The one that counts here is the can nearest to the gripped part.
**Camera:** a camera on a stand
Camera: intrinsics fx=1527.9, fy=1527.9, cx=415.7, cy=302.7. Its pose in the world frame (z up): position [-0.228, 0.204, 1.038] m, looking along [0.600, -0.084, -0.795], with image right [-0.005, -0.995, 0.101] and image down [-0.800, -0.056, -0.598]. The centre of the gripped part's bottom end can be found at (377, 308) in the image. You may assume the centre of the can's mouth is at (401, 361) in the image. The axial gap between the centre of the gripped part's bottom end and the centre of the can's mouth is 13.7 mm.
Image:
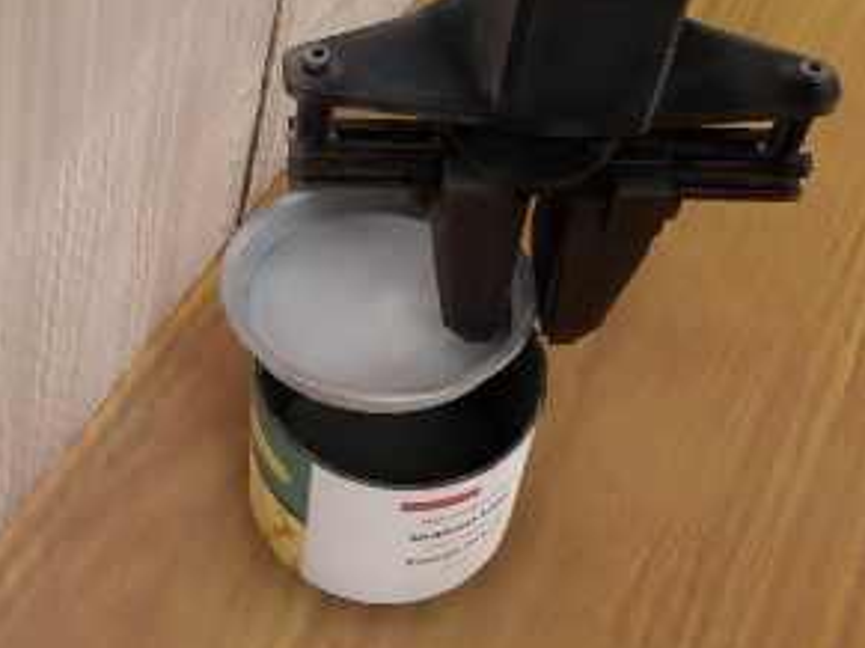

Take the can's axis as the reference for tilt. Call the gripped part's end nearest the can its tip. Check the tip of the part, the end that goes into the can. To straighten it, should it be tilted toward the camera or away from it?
Away from it

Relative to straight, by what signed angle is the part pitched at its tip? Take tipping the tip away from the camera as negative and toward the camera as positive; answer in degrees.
+8°

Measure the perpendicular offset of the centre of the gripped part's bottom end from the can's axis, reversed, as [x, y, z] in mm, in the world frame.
[-3.8, -6.4, 0.0]

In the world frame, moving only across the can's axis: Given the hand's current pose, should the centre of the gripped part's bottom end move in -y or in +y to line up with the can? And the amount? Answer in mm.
-y, 6 mm

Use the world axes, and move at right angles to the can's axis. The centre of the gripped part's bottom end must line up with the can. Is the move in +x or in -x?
-x

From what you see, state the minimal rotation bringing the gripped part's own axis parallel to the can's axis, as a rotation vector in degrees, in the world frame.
[1, -8, 0]

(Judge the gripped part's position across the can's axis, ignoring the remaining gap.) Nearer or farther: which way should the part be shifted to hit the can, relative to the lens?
Nearer

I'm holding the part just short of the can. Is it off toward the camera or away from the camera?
It's off away from the camera.
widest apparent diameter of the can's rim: 284 px
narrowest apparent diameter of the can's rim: 232 px
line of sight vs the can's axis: 35 degrees
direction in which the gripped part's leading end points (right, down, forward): [-0.08, 0.71, 0.70]
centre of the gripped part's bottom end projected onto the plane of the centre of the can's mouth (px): (372, 345)
